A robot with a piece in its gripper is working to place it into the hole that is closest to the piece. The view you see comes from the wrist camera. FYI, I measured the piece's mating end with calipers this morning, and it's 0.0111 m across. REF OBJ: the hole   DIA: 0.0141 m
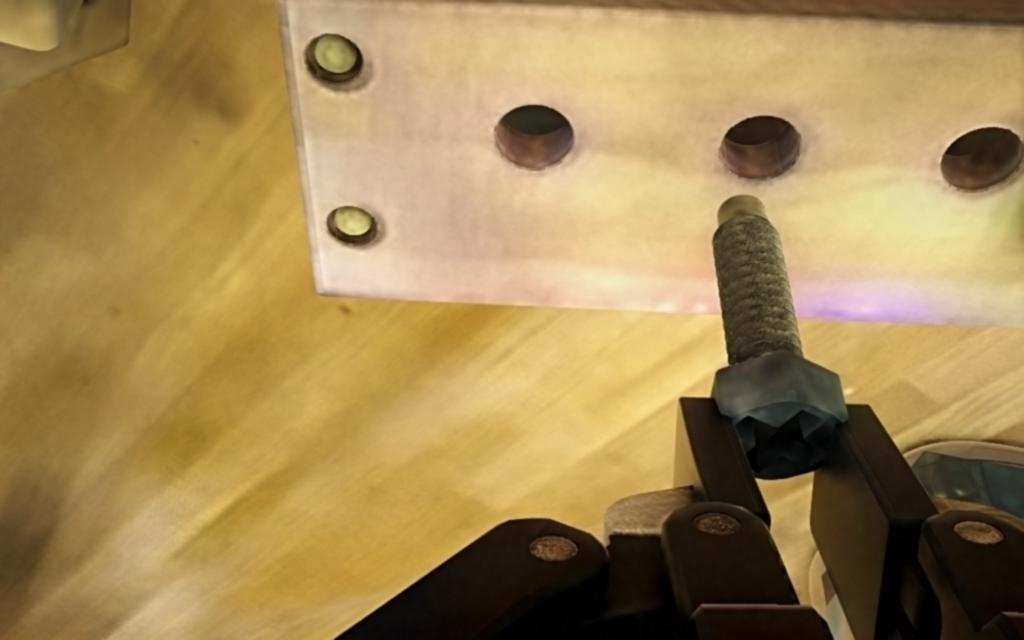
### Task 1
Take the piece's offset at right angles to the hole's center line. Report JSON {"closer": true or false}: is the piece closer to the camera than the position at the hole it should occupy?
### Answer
{"closer": false}
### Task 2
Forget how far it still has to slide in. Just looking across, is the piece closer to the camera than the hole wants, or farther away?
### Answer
farther away
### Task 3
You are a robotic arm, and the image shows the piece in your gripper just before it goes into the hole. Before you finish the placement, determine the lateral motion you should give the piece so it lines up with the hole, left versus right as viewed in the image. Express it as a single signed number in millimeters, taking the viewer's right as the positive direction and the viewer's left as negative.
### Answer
+5.0 mm
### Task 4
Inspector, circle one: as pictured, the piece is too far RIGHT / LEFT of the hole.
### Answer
Left
